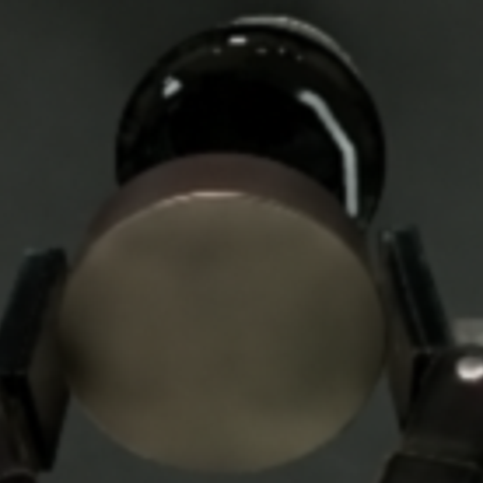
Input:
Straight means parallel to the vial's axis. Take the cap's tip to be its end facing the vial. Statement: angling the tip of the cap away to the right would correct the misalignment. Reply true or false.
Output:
true
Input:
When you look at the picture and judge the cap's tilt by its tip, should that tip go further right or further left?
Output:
The tip should go further right.
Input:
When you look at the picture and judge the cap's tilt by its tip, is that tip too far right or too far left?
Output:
The tip is too far left.
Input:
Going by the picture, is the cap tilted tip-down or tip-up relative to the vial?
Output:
tip-up
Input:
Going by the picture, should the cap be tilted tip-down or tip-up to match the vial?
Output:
tip-down
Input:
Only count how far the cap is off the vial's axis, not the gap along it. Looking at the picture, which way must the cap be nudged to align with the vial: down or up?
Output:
Up
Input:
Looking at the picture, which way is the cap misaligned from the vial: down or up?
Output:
Down
